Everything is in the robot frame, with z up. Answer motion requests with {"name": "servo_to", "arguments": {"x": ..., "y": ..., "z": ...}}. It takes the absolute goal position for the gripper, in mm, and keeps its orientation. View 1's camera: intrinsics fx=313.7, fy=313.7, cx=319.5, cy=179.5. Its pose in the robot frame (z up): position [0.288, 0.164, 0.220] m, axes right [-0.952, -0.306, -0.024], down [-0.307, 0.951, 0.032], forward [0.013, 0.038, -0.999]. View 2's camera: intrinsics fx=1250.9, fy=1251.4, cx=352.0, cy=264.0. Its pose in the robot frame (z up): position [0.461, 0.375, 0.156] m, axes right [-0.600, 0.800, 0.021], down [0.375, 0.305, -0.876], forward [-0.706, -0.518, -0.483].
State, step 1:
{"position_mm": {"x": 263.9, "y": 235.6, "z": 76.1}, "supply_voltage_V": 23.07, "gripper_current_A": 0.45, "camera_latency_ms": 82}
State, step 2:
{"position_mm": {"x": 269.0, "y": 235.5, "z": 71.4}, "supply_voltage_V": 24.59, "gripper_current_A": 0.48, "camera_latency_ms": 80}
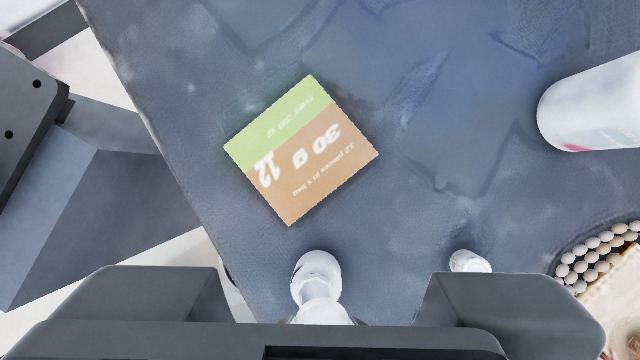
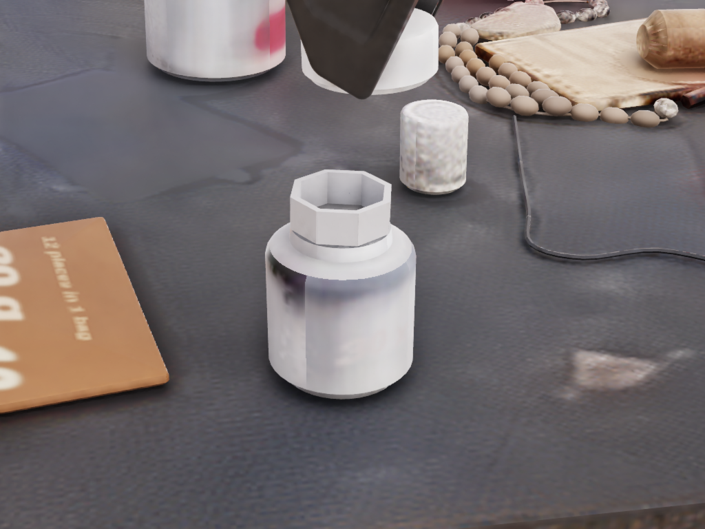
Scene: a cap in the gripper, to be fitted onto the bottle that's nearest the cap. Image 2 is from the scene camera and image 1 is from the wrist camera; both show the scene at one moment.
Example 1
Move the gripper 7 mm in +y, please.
{"name": "servo_to", "arguments": {"x": 269.0, "y": 242.5, "z": 71.4}}
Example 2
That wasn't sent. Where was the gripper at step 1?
{"x": 263.9, "y": 235.6, "z": 76.1}
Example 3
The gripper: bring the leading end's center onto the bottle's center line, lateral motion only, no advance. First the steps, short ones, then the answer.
Now at {"x": 269.0, "y": 235.5, "z": 71.4}
Move by {"x": 5.7, "y": -2.4, "z": 0.0}
x: 269.0 + 5.7 = 274.7
y: 235.5 - 2.4 = 233.1
z: 71.4 + 0.0 = 71.4
Final answer: {"name": "servo_to", "arguments": {"x": 274.7, "y": 233.1, "z": 71.4}}
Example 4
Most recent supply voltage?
24.59 V
